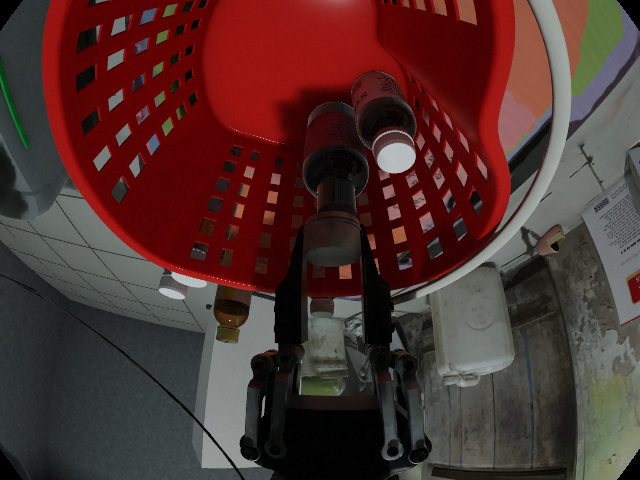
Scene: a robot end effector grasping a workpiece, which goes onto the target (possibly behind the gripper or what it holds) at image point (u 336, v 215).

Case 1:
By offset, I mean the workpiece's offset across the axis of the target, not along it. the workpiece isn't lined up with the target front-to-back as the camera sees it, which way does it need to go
back, away from the camera
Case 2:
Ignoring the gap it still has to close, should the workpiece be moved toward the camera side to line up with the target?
No
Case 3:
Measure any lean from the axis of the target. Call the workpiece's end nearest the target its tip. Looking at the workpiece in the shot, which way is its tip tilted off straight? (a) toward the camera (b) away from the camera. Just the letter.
a
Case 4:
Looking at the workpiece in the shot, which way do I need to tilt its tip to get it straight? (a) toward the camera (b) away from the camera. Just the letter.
b
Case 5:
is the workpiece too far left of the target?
yes
